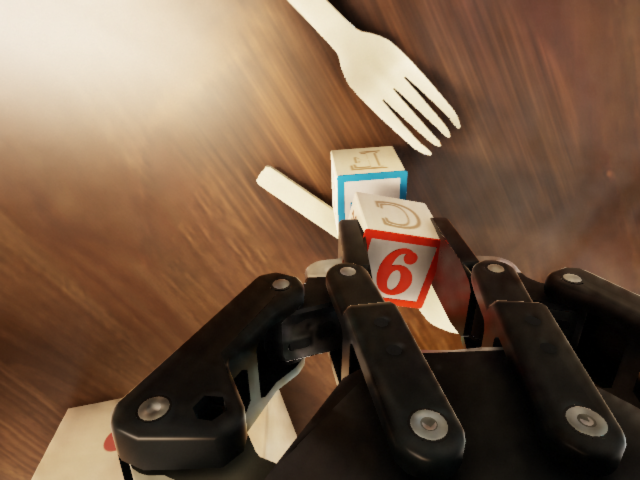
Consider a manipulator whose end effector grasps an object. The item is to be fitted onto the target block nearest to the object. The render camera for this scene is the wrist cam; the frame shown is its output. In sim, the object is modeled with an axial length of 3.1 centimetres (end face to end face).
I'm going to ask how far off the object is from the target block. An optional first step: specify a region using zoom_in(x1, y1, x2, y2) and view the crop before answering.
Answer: zoom_in(280, 120, 470, 310)
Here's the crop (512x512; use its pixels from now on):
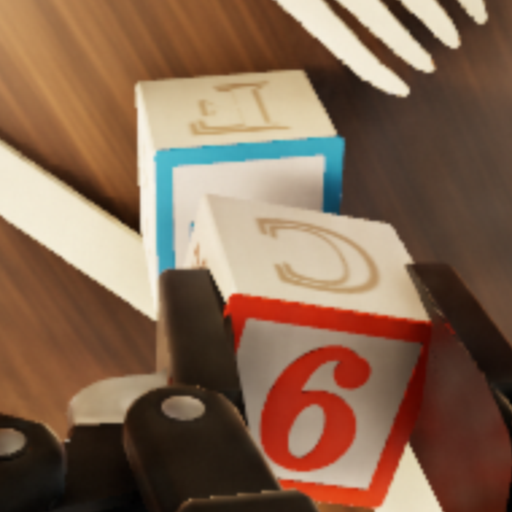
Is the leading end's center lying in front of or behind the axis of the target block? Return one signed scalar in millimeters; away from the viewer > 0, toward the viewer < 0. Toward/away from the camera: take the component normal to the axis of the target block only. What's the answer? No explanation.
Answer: 6
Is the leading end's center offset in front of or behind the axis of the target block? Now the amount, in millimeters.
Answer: behind, 6 mm
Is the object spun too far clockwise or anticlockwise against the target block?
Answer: clockwise
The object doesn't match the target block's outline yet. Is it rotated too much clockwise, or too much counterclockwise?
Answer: It's rotated too much clockwise.
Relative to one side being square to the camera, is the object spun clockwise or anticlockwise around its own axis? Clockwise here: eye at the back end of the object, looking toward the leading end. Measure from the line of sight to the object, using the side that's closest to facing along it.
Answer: clockwise
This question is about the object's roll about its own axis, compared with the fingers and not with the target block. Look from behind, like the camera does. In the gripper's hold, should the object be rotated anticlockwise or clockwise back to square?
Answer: It should be rotated anticlockwise by 10.8 degrees.
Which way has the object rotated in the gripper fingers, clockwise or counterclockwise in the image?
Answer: Clockwise
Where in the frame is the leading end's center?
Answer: [272, 294]
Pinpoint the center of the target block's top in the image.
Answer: [247, 229]
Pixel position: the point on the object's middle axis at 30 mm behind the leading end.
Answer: [306, 407]
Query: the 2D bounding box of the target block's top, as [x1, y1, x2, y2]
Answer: [148, 136, 344, 315]
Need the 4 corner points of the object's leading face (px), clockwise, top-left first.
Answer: [202, 190], [392, 222], [335, 389], [158, 363]
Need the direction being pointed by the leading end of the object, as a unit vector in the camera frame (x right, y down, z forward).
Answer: [-0.03, -0.50, 0.86]
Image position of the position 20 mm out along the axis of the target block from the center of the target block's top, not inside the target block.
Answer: [267, 290]
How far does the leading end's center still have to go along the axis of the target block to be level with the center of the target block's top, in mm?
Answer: 11 mm
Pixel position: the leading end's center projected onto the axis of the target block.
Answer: [257, 260]
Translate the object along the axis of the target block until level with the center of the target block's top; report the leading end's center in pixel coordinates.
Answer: [261, 262]
